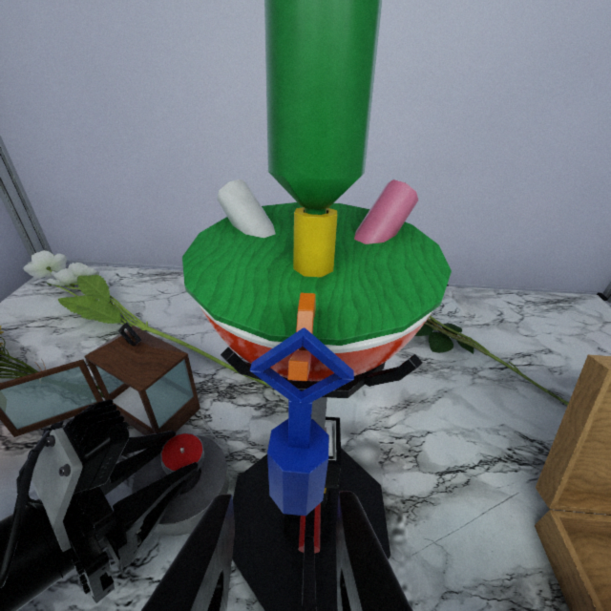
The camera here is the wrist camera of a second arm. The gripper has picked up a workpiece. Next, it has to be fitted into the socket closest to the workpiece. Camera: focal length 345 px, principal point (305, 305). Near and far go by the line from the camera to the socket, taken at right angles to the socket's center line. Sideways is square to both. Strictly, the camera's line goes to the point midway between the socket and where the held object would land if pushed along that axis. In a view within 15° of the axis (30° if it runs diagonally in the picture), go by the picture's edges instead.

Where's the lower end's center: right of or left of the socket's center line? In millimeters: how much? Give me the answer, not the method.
6.6 mm right
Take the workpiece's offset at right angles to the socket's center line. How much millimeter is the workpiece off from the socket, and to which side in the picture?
6.6 mm to the right
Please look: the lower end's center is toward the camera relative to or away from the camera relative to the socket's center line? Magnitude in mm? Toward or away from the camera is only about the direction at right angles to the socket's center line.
1.1 mm away
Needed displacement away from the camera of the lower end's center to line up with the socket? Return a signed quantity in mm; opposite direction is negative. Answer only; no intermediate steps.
-1.1
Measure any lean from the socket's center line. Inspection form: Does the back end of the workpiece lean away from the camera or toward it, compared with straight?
The back end leans 7° toward the camera.
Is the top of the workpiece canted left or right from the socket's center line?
Right
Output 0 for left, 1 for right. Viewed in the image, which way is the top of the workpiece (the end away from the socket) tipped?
1
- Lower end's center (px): (183, 458)
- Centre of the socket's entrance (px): (180, 474)
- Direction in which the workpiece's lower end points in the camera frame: [-0.16, 0.76, 0.63]
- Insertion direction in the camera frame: [-0.03, 0.81, 0.59]
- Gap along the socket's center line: 22.0 mm
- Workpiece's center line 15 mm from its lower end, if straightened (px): (180, 450)
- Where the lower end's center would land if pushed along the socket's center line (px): (187, 470)
